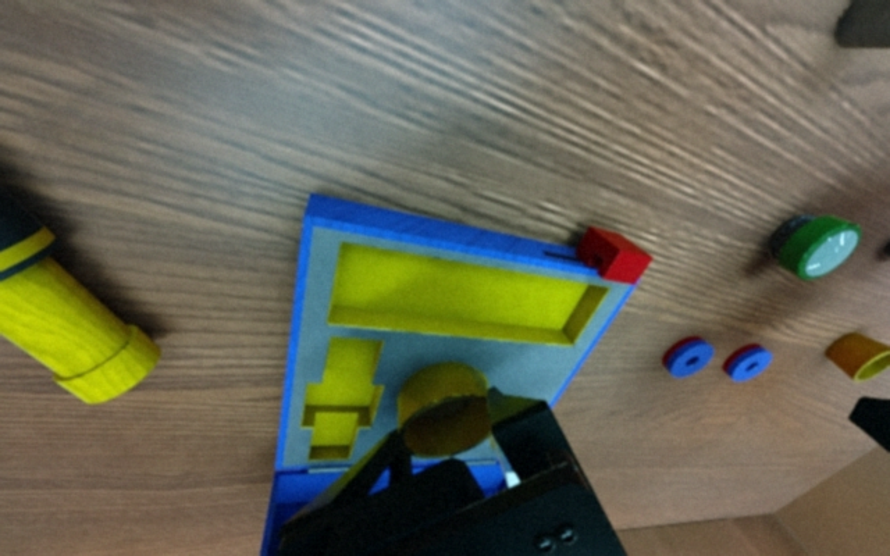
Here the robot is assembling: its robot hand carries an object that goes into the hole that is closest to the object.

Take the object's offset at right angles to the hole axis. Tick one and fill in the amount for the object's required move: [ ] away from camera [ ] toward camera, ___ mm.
Away from camera, 12.6 mm
